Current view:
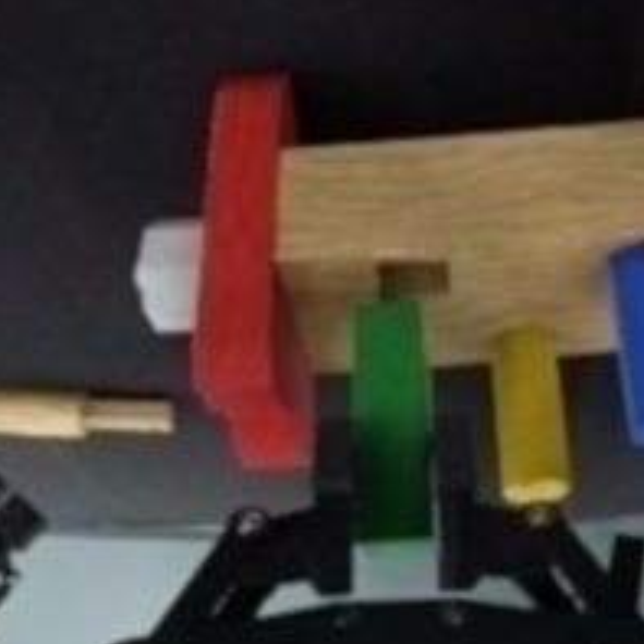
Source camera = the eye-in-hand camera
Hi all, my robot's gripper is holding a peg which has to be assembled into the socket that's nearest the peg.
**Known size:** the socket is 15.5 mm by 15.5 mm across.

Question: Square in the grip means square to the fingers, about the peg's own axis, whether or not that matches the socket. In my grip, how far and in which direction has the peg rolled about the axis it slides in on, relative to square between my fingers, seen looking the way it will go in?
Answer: 9° counterclockwise
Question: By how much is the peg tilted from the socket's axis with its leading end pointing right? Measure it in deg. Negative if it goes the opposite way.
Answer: 0
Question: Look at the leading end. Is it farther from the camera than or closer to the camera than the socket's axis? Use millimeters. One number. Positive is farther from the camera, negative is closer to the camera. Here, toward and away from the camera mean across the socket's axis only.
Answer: 6.7
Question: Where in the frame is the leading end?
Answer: [390, 313]
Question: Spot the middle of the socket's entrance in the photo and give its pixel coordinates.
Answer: [414, 280]
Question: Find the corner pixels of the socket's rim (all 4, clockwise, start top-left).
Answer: [376, 265], [449, 259], [450, 295], [382, 299]
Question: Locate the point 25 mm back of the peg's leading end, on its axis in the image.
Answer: [394, 417]
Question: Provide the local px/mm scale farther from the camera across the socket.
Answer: 2.3
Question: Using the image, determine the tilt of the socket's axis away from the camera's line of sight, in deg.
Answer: 60
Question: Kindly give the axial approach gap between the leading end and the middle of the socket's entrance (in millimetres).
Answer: 4.3
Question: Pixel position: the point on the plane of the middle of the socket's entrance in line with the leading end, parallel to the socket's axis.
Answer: [390, 296]
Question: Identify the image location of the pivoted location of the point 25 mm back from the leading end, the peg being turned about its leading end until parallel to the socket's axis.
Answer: [393, 417]
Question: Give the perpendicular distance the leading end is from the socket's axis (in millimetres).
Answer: 8.7
